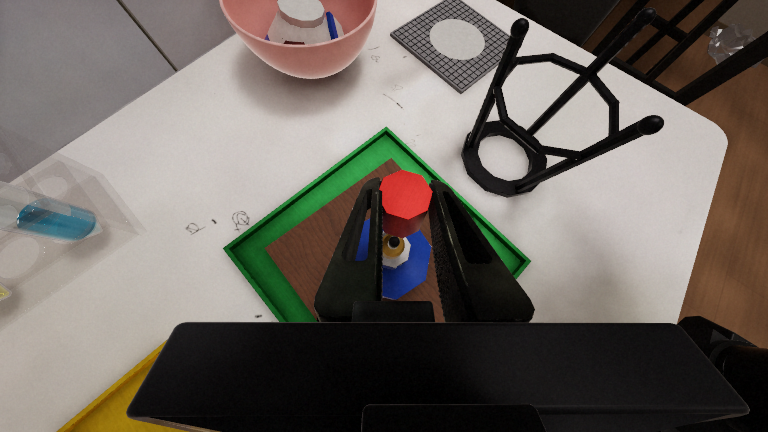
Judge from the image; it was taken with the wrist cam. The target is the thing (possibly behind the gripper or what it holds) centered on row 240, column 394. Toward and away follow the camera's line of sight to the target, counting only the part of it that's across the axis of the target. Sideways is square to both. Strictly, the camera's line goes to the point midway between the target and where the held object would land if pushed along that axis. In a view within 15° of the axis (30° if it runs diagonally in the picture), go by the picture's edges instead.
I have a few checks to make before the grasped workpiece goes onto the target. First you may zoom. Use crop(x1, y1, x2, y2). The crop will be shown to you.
crop(350, 150, 450, 250)
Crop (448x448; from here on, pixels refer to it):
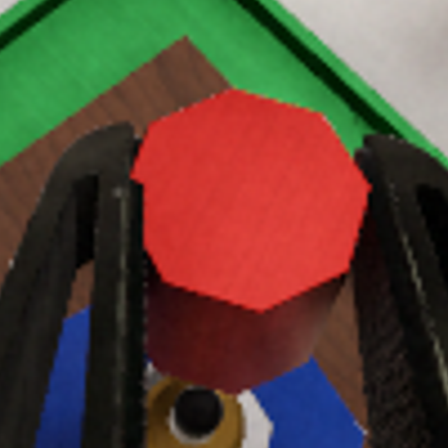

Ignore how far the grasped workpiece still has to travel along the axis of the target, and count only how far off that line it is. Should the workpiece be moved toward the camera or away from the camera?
toward the camera

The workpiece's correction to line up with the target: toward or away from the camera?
Toward

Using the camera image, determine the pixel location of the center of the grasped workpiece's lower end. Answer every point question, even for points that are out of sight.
[224, 297]

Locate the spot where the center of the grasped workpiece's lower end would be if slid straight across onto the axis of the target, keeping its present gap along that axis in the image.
[216, 372]

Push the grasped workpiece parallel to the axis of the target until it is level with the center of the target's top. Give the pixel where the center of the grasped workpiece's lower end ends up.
[206, 340]

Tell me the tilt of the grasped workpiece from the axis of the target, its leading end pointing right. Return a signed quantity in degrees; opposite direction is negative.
4

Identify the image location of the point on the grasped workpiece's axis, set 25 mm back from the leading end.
[244, 203]

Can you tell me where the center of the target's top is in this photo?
[199, 407]

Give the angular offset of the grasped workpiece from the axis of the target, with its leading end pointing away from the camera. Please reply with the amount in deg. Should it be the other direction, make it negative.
-3

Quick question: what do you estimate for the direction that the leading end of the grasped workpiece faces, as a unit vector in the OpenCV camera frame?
[-0.02, 0.39, 0.92]
